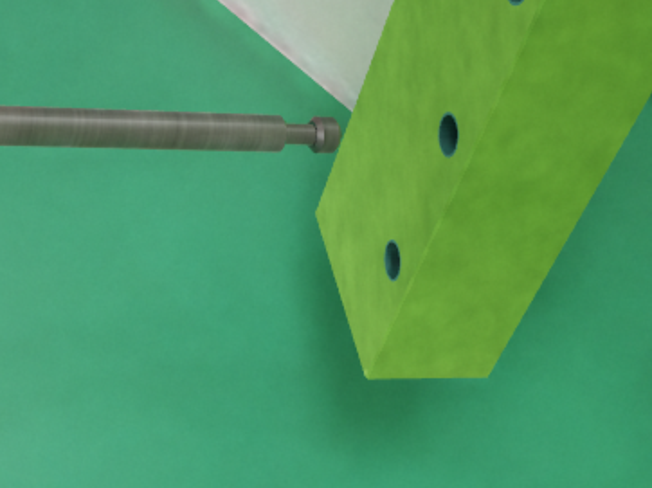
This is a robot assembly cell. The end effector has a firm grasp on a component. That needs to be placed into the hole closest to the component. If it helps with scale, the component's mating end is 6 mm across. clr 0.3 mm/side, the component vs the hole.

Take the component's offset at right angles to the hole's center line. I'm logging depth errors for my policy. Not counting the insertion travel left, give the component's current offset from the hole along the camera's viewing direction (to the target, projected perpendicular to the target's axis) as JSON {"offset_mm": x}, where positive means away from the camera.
{"offset_mm": 1.5}
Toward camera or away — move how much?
1.5 mm toward the camera.
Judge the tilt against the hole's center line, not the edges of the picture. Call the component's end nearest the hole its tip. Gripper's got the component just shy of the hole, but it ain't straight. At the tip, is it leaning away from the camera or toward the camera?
Away
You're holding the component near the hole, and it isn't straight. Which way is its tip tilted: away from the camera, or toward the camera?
away
